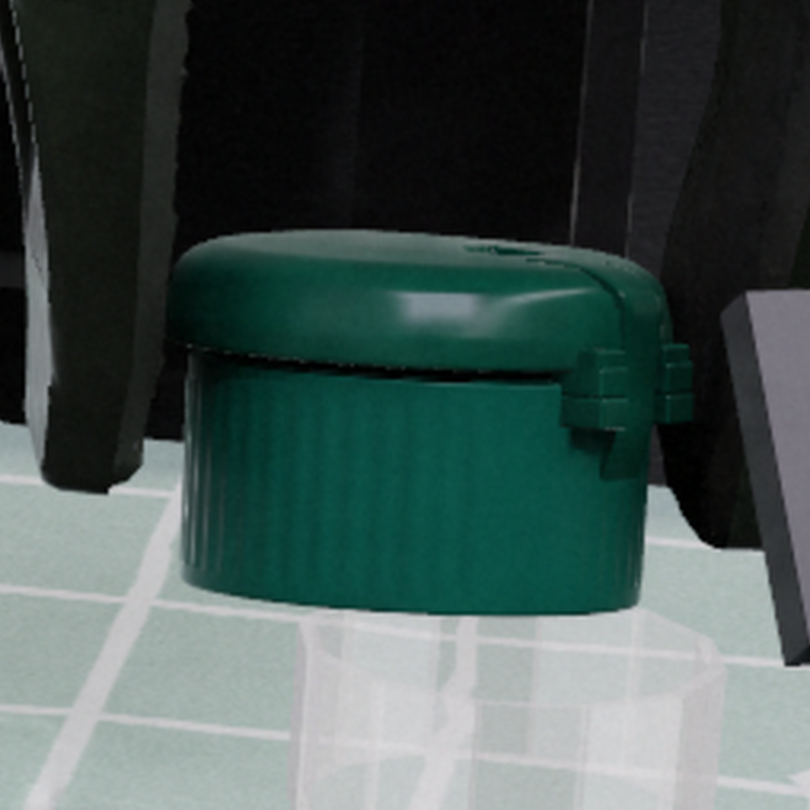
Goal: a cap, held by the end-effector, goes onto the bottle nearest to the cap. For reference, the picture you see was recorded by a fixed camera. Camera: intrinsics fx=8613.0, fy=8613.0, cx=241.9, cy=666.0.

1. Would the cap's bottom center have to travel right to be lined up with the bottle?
Yes
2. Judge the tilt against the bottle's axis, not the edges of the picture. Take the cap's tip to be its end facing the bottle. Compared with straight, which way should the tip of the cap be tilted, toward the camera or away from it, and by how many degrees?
Away from the camera, 10°
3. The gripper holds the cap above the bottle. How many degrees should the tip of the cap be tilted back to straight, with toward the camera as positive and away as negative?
-10°
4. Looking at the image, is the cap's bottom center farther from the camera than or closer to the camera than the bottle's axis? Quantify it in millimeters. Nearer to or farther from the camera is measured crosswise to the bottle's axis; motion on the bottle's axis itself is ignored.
Closer, 3.7 mm
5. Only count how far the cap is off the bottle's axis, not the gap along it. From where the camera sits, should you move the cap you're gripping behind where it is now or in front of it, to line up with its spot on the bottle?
Behind
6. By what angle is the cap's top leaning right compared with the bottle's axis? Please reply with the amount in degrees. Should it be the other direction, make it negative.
-1
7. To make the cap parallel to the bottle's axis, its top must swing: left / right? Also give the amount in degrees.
Right, 1°
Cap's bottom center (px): x=409, y=593
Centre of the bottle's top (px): x=510, y=645
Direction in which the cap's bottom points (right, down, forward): [-0.05, 0.99, 0.11]
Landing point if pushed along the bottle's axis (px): x=404, y=651
